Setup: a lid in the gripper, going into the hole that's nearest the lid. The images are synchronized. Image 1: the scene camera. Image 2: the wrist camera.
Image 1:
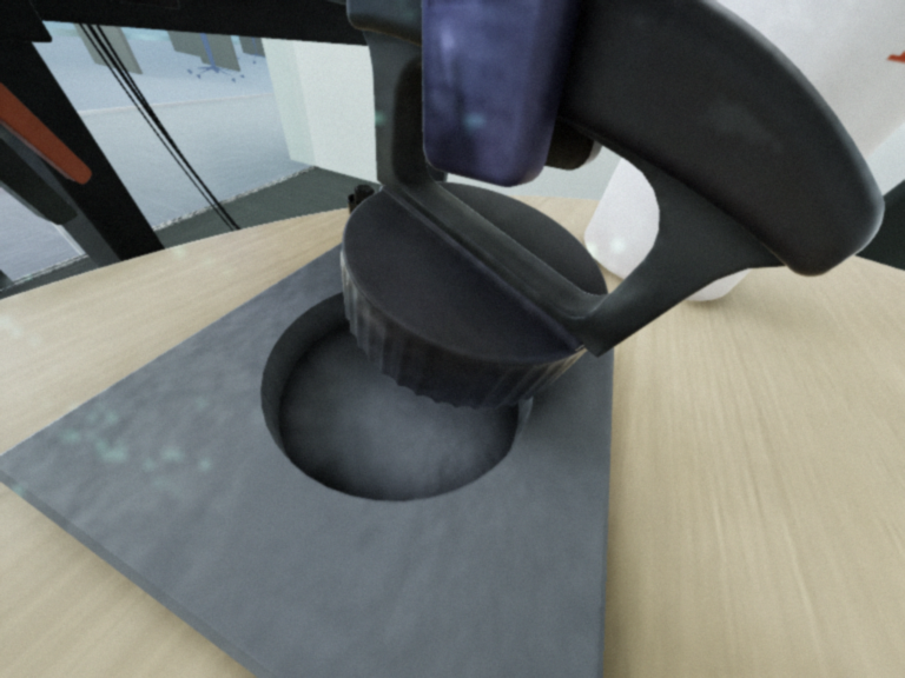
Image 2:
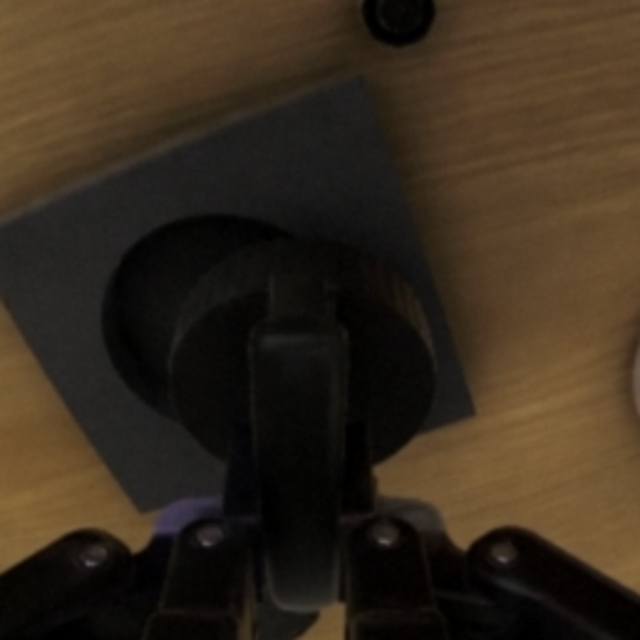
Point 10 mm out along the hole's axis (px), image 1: [408, 334]
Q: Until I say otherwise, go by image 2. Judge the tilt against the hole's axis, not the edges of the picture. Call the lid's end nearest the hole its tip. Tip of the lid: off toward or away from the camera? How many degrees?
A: Toward, 8°
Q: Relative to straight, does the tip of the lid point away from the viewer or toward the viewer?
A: toward
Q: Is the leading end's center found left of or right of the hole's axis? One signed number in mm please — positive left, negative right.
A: -22.4
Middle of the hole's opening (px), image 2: [223, 334]
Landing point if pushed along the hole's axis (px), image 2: [301, 331]
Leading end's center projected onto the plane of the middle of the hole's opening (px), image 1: [459, 323]
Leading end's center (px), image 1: [463, 305]
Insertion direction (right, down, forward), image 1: [-0.13, 0.68, 0.72]
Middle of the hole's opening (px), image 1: [407, 358]
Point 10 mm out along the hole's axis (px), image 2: [219, 352]
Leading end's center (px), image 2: [301, 344]
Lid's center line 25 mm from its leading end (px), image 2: [301, 407]
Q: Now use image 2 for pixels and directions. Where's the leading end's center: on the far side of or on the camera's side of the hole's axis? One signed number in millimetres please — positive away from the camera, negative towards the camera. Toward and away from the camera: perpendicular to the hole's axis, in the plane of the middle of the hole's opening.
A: -3.5
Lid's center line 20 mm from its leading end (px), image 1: [482, 251]
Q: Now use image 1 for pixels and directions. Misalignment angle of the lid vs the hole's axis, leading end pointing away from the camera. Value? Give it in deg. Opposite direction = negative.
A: 6
